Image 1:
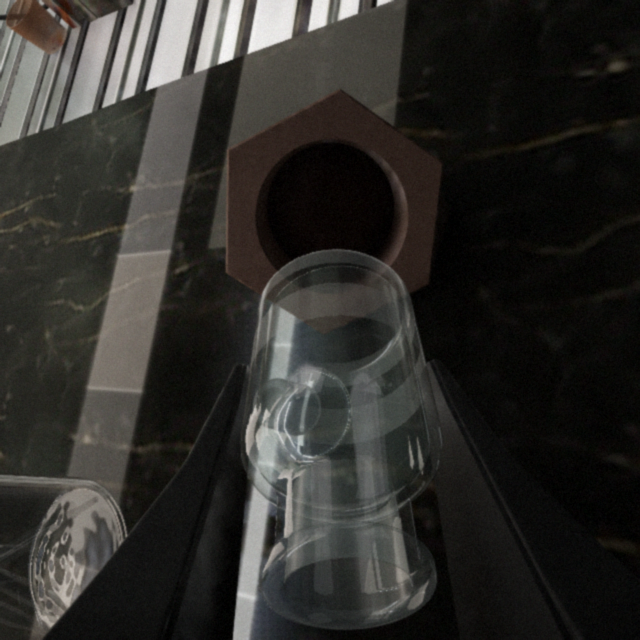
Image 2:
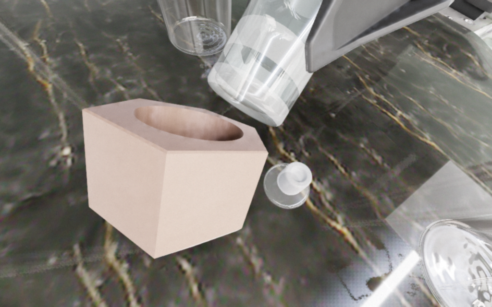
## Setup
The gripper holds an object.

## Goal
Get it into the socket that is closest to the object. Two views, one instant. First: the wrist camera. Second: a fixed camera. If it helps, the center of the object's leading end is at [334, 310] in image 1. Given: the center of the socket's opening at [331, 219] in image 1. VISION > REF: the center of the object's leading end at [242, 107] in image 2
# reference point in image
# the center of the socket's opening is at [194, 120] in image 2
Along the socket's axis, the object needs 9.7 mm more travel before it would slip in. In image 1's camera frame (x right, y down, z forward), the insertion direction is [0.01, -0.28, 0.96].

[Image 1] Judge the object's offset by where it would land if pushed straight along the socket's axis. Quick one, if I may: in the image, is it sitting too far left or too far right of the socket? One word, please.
right

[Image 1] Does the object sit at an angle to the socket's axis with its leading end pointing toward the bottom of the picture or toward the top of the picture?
Up

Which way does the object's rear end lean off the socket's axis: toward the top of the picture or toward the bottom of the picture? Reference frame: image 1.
Down

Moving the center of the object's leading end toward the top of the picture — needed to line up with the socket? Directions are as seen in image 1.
Yes

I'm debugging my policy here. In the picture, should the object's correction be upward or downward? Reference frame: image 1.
Upward

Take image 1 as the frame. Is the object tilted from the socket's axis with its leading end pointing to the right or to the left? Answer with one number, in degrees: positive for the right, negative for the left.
-1

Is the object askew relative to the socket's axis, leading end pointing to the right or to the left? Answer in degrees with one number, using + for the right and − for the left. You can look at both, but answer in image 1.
-1
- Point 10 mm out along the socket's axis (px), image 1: [332, 223]
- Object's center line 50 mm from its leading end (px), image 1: [341, 448]
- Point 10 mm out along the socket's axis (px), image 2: [198, 98]
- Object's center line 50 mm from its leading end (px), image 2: [294, 20]
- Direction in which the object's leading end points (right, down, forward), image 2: [-0.52, 0.85, 0.07]
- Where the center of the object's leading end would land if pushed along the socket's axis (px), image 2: [237, 124]
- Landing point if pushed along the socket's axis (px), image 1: [334, 302]

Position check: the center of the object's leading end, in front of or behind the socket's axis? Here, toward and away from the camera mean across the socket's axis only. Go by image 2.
Behind

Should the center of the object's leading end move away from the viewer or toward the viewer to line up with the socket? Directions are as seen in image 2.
Toward
